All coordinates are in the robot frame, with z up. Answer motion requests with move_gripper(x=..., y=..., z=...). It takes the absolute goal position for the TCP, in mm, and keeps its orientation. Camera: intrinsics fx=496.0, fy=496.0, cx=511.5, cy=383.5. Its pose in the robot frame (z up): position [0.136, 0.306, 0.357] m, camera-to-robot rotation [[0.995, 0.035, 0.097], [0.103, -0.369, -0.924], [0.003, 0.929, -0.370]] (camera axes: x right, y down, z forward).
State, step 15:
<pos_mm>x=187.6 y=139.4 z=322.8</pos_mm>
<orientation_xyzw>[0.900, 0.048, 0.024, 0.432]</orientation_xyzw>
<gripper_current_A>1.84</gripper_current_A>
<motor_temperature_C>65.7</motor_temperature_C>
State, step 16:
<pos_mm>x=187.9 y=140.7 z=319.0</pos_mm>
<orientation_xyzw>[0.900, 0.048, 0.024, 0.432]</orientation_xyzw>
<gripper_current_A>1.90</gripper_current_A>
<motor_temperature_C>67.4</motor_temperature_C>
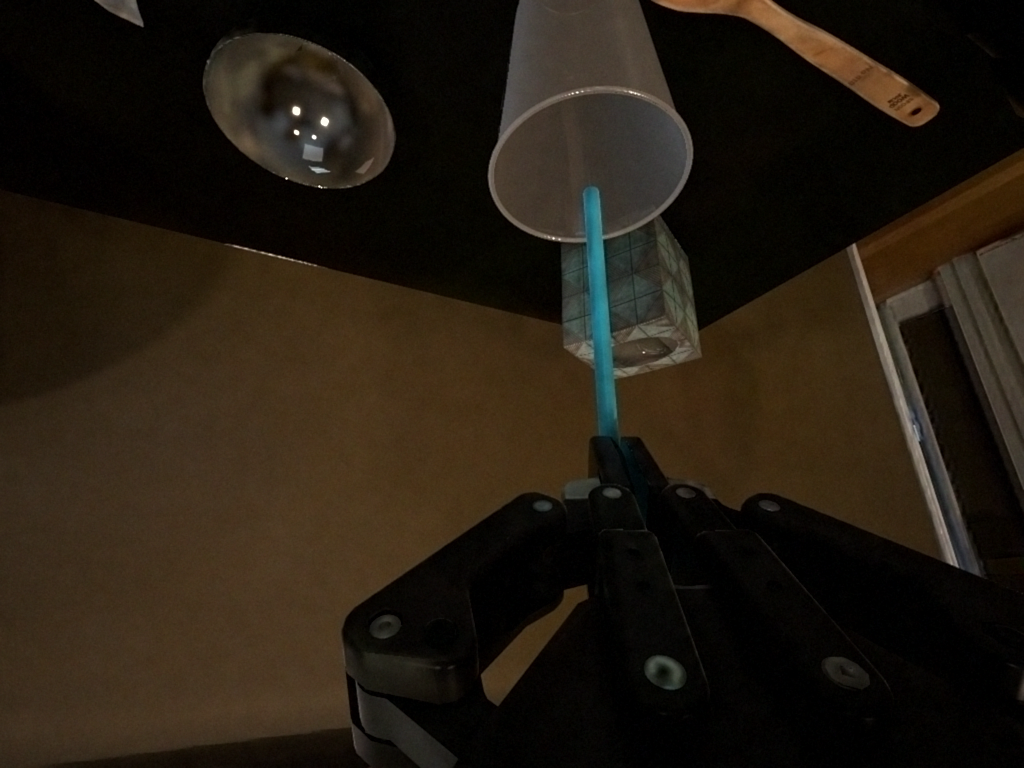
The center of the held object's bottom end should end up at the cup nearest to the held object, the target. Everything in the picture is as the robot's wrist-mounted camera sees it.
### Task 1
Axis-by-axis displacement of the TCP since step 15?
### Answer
x=0.3 y=1.3 z=-3.8
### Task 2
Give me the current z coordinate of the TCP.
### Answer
319.0 mm
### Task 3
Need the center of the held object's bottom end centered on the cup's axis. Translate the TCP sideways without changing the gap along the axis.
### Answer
move_gripper(x=191.8, y=125.3, z=319.0)
